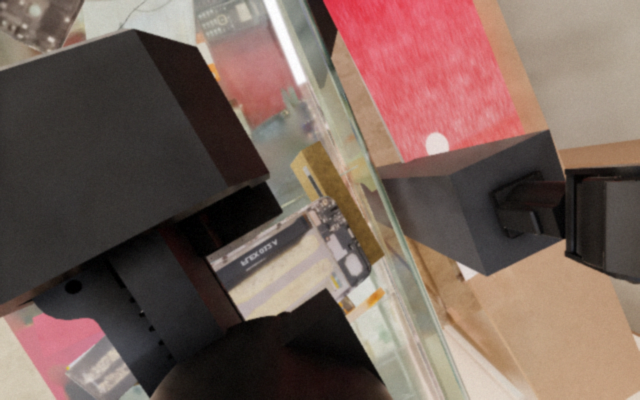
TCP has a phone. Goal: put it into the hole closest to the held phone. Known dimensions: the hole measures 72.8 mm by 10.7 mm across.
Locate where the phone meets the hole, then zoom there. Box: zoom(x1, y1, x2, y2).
zoom(180, 120, 450, 390)
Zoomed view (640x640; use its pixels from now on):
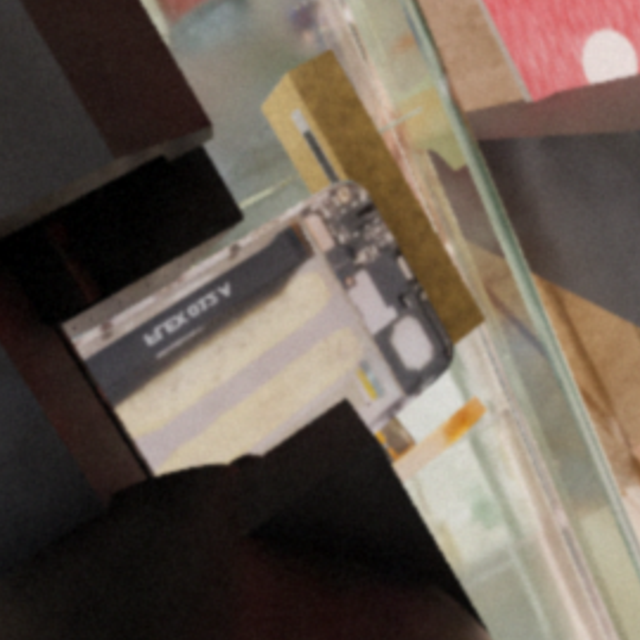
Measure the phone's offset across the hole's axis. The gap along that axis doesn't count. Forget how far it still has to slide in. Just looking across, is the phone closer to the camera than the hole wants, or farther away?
closer
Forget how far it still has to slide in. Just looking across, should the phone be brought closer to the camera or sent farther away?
farther away
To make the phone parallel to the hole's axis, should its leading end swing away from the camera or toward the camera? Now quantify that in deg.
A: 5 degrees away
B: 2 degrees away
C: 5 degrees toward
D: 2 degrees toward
C
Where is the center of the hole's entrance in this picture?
[352, 211]
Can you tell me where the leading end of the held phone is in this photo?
[406, 266]
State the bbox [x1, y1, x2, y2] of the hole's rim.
[302, 128, 404, 291]
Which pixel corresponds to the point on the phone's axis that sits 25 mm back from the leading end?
[344, 312]
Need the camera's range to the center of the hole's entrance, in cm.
20.5 cm
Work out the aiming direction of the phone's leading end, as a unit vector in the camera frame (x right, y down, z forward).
[0.79, -0.49, 0.37]
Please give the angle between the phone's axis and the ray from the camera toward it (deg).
66 degrees
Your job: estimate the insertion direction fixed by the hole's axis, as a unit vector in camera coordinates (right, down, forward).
[0.81, -0.51, 0.29]
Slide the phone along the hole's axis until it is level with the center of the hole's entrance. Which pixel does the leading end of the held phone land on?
[424, 253]
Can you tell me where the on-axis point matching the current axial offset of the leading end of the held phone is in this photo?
[337, 222]
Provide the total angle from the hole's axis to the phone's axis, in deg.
5 degrees
